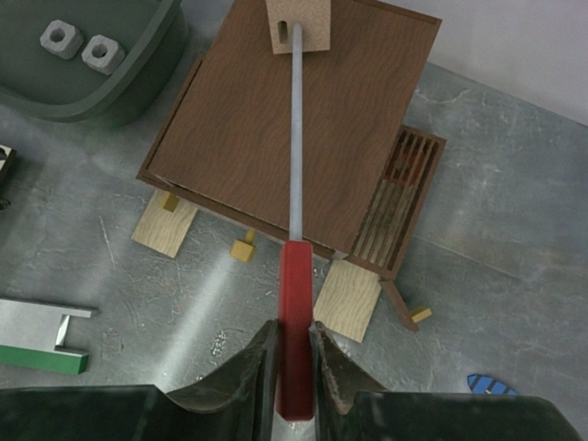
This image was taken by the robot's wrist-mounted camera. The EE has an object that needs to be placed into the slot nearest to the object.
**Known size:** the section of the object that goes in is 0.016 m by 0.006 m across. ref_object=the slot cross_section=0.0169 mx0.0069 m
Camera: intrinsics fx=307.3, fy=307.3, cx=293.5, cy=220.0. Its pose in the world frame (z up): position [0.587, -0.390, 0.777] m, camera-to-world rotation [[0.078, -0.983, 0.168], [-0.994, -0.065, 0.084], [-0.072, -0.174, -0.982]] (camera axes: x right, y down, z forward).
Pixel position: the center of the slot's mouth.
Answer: (283, 32)

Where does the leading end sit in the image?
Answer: (296, 33)

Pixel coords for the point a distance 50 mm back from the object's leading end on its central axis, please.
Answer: (295, 82)

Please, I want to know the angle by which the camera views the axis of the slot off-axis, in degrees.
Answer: 28 deg

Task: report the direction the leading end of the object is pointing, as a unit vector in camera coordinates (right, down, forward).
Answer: [0.01, -0.91, 0.41]

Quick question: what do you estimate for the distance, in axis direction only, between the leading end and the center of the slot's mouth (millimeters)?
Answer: 2.9 mm

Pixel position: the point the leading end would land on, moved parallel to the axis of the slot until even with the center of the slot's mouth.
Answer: (296, 31)

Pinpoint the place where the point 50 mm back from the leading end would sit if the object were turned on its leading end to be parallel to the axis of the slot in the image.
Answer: (296, 75)

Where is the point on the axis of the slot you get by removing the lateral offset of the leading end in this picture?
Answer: (283, 34)

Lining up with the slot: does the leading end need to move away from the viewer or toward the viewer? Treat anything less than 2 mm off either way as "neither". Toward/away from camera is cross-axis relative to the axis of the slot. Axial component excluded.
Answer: neither

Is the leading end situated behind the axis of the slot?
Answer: no

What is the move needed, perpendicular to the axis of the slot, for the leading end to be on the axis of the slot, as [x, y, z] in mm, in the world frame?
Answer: [-1.0, 9.7, -0.1]

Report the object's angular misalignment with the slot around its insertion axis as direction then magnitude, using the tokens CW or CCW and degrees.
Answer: CW 17

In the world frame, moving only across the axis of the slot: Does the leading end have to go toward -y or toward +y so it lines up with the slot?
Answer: +y

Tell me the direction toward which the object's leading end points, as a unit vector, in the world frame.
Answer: [0.97, 0.08, -0.24]

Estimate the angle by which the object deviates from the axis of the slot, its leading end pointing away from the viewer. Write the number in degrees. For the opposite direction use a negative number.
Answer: -6

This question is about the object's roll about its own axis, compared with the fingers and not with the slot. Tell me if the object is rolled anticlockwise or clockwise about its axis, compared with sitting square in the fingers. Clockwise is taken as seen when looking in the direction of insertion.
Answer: clockwise

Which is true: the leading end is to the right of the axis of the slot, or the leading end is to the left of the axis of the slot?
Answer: right
